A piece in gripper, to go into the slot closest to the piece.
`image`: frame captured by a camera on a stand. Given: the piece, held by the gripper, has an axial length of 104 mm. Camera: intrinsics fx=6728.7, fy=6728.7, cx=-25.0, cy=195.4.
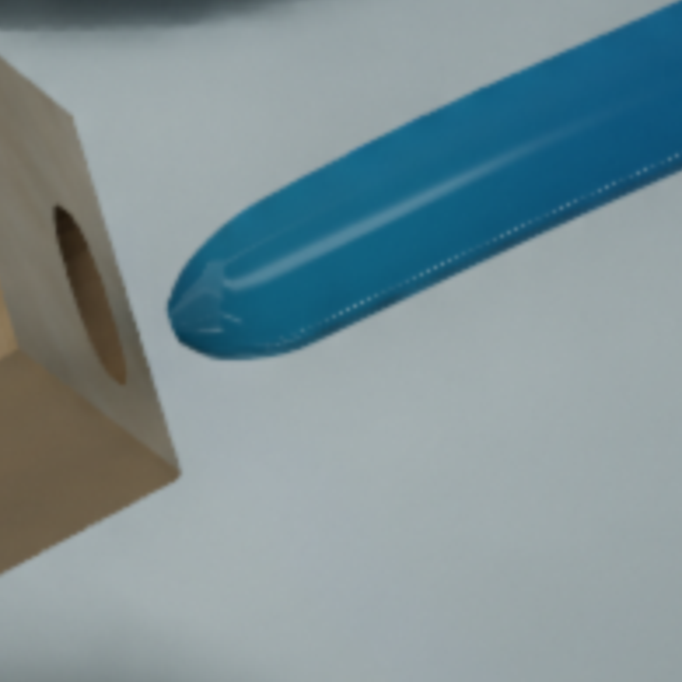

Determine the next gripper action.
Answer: Swing the piece's back end 3° up in the image and 4° toward the camera, pivoting on its leading end. Move the piece 4.5 mm up in the image and 7.6 mm toward the camera. Then slide it straight in.
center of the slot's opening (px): (89, 294)
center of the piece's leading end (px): (174, 324)
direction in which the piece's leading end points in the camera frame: [-0.87, 0.42, 0.24]
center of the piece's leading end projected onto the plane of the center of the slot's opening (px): (151, 337)
